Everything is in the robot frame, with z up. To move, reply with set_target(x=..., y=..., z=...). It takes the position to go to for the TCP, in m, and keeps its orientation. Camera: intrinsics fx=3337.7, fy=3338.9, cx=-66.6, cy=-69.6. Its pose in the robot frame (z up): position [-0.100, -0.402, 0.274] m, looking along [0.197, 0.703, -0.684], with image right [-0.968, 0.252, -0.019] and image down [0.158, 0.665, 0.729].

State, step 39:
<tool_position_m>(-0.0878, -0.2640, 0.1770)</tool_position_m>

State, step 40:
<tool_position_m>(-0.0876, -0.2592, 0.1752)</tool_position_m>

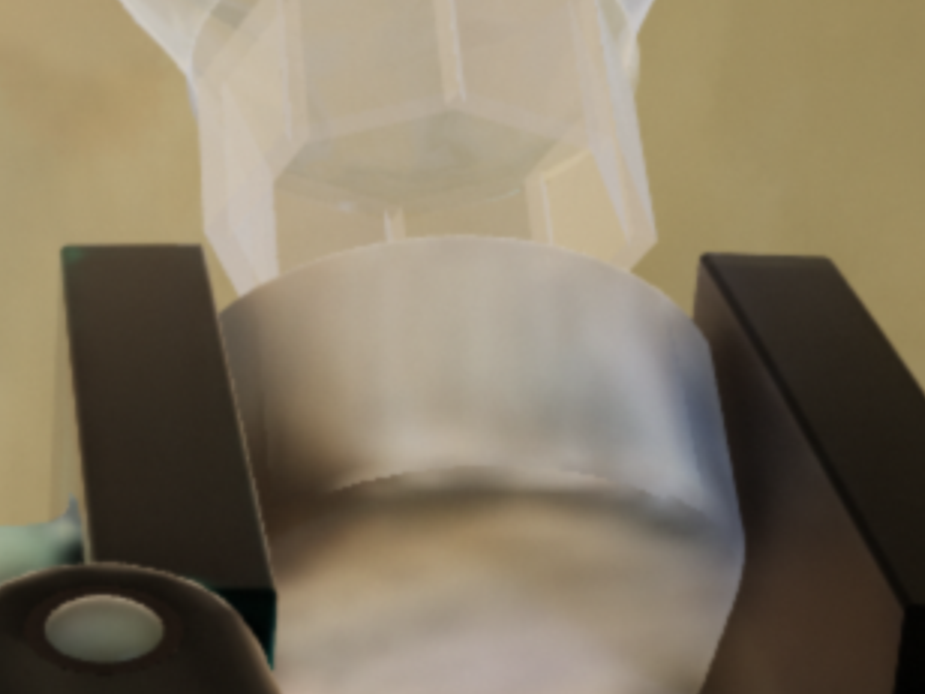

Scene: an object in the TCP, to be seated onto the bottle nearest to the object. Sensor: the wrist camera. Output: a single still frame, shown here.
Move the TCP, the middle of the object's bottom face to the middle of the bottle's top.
set_target(x=-0.0884, y=-0.2635, z=0.1685)

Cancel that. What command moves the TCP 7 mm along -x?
set_target(x=-0.0946, y=-0.2592, z=0.1752)
